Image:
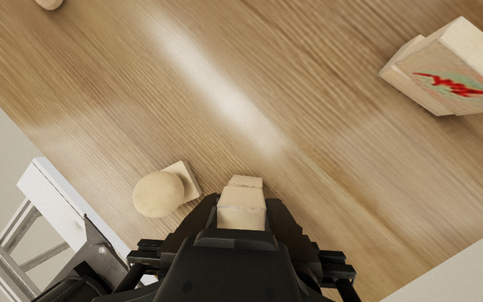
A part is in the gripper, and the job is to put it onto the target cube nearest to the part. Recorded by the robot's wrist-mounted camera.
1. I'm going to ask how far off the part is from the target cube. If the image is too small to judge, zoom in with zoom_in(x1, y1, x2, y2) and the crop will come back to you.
zoom_in(190, 150, 290, 250)
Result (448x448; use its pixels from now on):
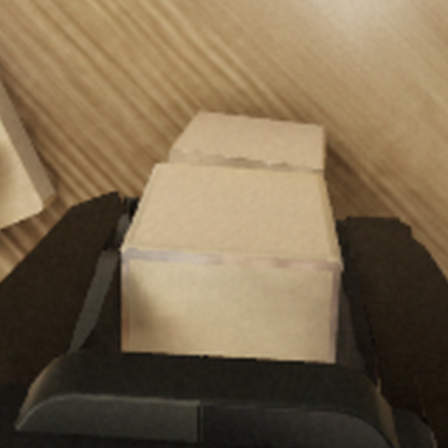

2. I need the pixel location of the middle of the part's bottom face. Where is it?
(236, 246)

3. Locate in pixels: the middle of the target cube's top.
(239, 231)

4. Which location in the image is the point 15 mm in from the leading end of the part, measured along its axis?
(232, 295)

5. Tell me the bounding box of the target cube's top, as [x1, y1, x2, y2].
[157, 148, 326, 314]

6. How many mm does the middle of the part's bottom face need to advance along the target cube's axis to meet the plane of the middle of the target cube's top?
5.4 mm

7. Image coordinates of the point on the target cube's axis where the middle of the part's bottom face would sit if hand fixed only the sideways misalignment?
(235, 243)

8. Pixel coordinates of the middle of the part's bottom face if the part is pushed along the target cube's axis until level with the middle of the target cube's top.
(240, 233)

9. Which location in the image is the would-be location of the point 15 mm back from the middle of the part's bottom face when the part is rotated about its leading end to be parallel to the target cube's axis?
(224, 289)

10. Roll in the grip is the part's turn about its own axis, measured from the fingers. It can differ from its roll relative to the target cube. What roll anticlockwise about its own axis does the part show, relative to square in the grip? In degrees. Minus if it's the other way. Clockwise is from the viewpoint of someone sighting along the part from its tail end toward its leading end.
-2

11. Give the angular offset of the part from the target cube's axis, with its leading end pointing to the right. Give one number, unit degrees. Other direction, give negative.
-6

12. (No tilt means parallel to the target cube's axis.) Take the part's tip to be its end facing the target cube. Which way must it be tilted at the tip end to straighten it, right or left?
right

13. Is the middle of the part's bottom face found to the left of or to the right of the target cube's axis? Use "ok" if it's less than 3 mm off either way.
ok

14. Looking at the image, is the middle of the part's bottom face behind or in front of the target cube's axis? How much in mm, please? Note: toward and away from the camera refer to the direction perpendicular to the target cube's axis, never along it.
Behind, 0.4 mm
